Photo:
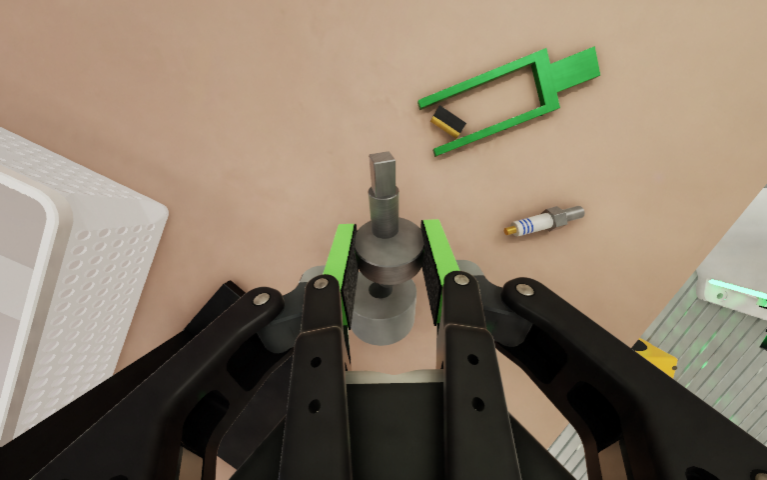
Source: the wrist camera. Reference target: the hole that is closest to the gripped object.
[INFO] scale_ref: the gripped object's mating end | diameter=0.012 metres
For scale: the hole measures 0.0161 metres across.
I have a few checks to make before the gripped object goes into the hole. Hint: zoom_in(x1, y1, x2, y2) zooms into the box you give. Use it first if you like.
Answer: zoom_in(340, 220, 440, 320)
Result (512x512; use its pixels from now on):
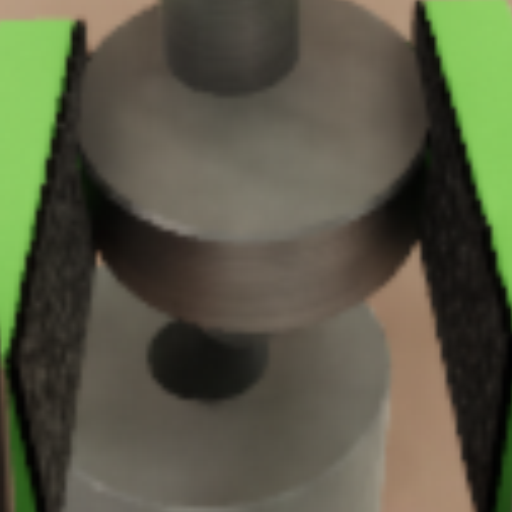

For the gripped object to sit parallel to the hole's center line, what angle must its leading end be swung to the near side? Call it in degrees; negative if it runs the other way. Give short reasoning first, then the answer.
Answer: Leading end at [243, 309]
30 mm back along its center line: [236, 148]
If it were straight, that would be at [239, 117]
The difference has a component of 26.9 px to the near side
At about 5.26 px/mm, that's 26.9 / 5.26 = 5.1 mm
Its tail end leans asin(5.1 / 30) = 10° that way, so its leading end points to the far side
Answer: 10

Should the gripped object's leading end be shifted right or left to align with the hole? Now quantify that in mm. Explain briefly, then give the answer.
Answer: Leading end at [243, 309], hole at [208, 354]
Gap along the axis ≈ 7.6 mm
Pushed straight in, it lands at [244, 351]
Its miss has a component of 36.4 px right
Scale that way ≈ 7.54 px/mm
Offset = 36.4 / 7.54 = 4.8 mm
Answer: 4.8 mm left
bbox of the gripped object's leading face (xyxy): [197, 272, 289, 349]
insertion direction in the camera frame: [0.03, 0.82, 0.57]
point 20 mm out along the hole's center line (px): [202, 238]
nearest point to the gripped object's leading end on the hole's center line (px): [206, 312]
